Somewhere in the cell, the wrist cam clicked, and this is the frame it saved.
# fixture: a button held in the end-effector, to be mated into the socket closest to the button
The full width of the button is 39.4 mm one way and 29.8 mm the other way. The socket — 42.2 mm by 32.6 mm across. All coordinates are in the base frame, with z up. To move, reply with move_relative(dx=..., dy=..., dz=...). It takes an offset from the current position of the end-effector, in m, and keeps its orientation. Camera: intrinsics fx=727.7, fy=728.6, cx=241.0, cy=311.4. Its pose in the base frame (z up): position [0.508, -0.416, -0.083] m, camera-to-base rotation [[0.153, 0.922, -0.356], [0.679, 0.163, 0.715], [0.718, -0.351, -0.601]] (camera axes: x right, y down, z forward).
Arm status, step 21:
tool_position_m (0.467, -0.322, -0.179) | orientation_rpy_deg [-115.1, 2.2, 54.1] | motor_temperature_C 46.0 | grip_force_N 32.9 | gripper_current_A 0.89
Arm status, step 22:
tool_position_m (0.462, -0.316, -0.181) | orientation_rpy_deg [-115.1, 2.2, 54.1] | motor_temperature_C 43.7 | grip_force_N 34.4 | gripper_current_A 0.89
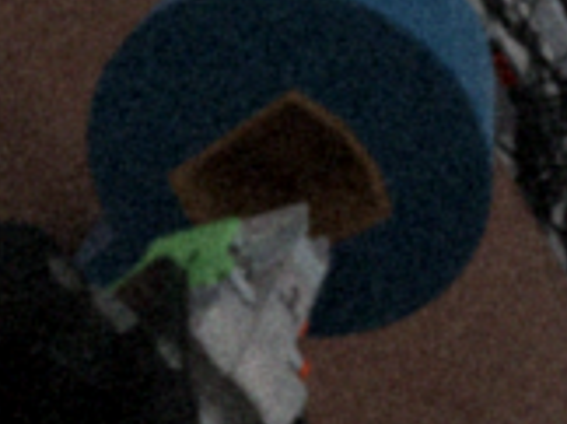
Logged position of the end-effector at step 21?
(0.467, -0.322, -0.179)
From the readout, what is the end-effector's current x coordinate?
0.462
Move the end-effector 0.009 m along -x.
move_relative(dx=-0.009, dy=0.000, dz=0.000)
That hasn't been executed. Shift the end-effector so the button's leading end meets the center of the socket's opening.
move_relative(dx=-0.009, dy=0.003, dz=0.006)
